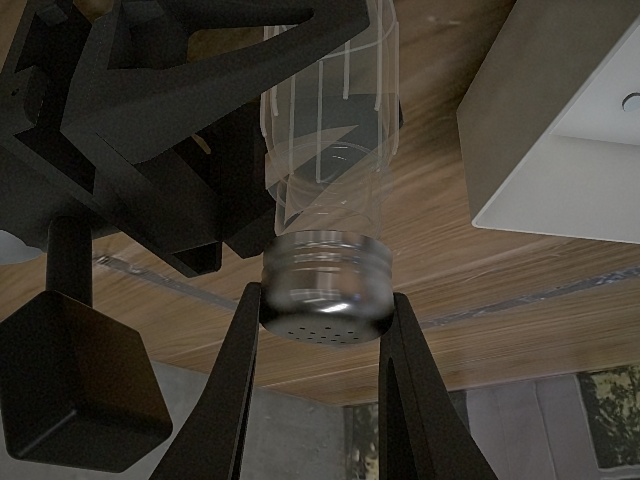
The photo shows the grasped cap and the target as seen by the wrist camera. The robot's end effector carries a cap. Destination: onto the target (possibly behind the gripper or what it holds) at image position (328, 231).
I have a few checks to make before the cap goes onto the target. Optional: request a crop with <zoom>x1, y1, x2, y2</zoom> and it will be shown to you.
<zoom>220, 170, 460, 410</zoom>
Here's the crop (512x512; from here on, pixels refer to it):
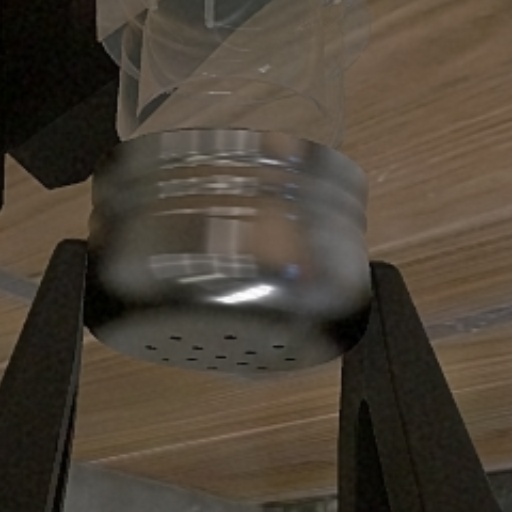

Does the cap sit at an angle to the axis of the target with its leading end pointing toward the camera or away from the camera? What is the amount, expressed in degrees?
Toward, 6°

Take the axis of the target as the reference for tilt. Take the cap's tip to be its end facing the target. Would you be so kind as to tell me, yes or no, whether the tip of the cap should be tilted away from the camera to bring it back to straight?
Yes

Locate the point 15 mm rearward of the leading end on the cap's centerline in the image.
(223, 303)

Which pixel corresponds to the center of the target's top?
(231, 131)

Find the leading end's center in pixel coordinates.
(230, 183)

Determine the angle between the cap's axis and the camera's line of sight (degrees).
69°

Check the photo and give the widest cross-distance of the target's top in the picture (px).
229 px

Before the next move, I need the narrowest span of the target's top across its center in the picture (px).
113 px

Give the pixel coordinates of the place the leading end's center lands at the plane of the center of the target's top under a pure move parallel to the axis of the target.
(232, 109)

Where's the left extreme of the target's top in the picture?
(115, 128)

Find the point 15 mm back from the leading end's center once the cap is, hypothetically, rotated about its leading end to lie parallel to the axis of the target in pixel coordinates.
(227, 299)

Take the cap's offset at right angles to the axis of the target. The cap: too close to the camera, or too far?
Too close
